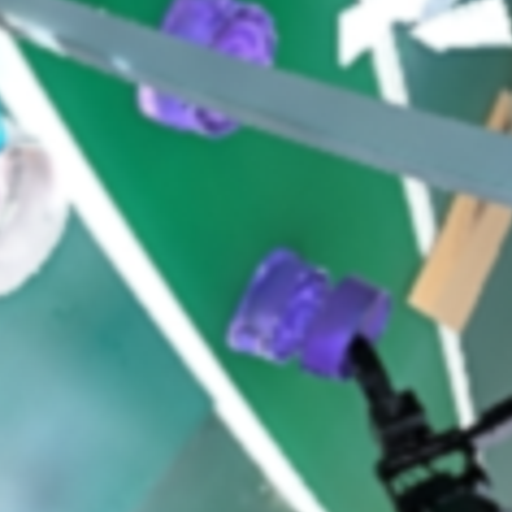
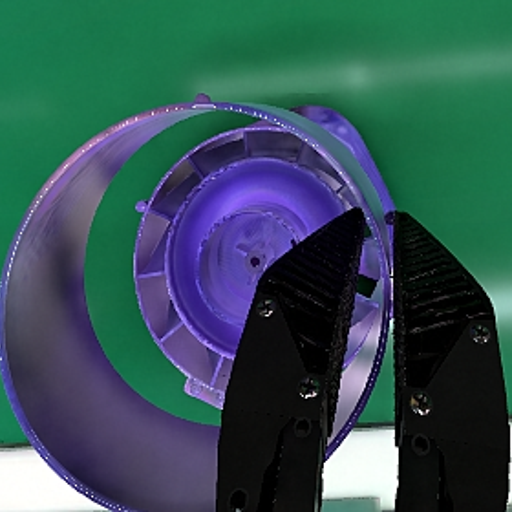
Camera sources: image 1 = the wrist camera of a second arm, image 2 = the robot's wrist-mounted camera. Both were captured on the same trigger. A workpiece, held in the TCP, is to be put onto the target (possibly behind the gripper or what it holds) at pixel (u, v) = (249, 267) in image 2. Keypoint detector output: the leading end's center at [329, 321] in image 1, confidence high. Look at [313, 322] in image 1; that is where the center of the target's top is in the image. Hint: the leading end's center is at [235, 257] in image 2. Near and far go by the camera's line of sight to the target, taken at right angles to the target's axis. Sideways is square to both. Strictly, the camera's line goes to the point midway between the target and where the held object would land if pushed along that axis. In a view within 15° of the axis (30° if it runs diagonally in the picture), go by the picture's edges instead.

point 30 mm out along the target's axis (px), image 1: [335, 331]
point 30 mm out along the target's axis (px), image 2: [226, 289]
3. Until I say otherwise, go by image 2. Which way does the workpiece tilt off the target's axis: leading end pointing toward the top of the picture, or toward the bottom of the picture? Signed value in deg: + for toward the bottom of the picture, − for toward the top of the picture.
0
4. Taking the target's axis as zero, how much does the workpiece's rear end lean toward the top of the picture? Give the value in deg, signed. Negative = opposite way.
0
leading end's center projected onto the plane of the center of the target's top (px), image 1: [317, 316]
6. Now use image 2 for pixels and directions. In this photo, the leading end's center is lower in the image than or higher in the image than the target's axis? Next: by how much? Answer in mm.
higher, 8.1 mm
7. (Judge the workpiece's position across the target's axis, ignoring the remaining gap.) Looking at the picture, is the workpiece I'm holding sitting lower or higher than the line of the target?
higher
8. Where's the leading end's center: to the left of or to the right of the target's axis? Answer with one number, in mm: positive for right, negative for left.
-1.2
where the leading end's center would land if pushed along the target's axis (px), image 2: [247, 247]
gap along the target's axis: 17.1 mm
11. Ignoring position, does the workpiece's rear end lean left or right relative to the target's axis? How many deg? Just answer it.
right, 4 degrees
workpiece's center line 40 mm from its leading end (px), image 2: [204, 288]
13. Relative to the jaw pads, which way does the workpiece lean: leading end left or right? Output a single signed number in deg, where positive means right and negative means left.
-6
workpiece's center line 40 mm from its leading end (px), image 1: [359, 334]
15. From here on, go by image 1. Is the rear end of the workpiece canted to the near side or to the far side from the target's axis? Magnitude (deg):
far side, 4 degrees
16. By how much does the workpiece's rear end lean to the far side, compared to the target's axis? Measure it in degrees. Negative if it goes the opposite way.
4
